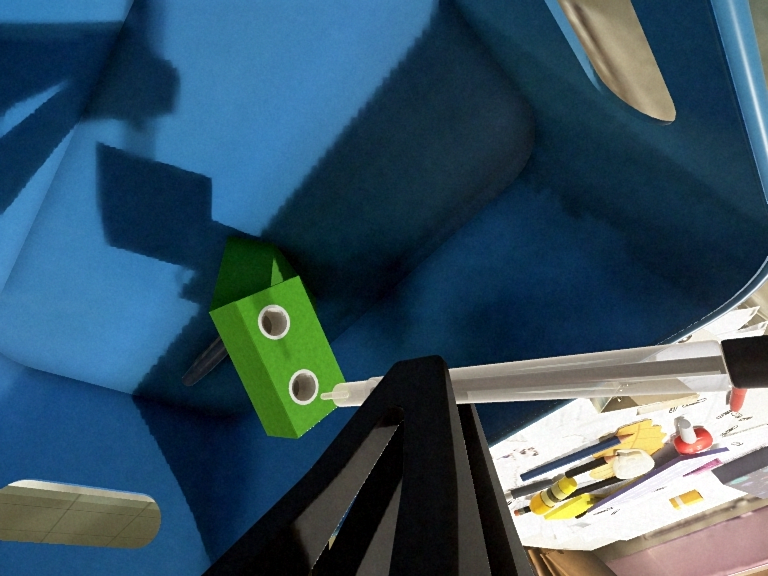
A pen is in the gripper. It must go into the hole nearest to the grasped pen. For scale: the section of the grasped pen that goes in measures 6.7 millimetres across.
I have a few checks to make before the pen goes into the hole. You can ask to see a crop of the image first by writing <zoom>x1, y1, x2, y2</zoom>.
<zoom>260, 350, 370, 460</zoom>
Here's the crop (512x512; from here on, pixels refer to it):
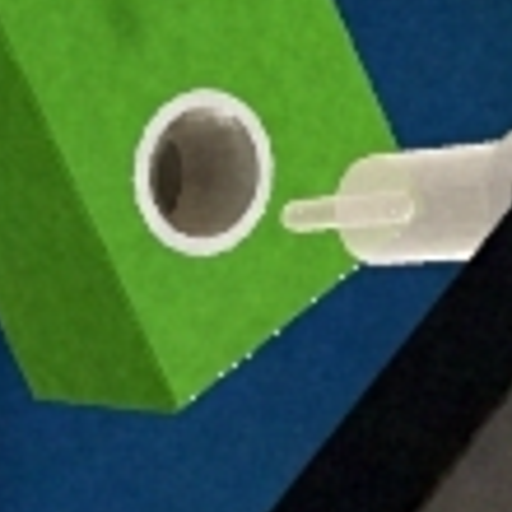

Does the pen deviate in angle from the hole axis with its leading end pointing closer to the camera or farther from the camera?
Closer

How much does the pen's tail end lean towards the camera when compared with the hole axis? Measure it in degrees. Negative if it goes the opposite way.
-4

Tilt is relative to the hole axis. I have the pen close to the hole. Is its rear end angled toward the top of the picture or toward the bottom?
Top

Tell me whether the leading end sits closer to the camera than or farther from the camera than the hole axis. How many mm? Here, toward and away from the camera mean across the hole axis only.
1.5 mm farther

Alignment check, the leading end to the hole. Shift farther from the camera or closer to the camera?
Closer

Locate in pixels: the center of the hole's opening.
(205, 171)

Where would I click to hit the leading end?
(286, 216)

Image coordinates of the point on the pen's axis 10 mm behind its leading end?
(387, 208)

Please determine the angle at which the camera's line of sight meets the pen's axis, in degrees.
40

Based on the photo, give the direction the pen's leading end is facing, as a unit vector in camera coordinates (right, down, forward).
[-0.75, 0.23, 0.62]

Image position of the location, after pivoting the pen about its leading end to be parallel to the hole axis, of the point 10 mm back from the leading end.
(378, 213)

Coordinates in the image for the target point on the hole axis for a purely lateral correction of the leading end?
(268, 167)

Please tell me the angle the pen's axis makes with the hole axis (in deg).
5
